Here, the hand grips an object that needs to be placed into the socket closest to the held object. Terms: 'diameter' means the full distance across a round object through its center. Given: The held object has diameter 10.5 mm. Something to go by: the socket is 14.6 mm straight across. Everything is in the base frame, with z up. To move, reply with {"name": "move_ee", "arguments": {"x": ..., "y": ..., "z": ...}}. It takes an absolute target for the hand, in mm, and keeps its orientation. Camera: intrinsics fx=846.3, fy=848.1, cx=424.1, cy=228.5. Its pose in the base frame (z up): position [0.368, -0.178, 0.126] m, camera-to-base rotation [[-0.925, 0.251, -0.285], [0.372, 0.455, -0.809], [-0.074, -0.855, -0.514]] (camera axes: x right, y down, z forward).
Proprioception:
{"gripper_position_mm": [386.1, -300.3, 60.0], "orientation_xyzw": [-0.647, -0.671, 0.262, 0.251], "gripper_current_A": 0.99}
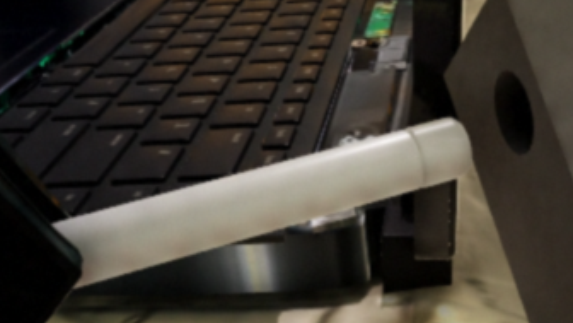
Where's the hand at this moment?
[386.1, -300.3, 60.0]

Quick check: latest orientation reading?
[-0.647, -0.671, 0.262, 0.251]

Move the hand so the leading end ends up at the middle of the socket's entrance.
{"name": "move_ee", "arguments": {"x": 377.3, "y": -298.3, "z": 64.6}}

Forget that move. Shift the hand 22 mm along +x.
{"name": "move_ee", "arguments": {"x": 408.1, "y": -300.3, "z": 60.0}}
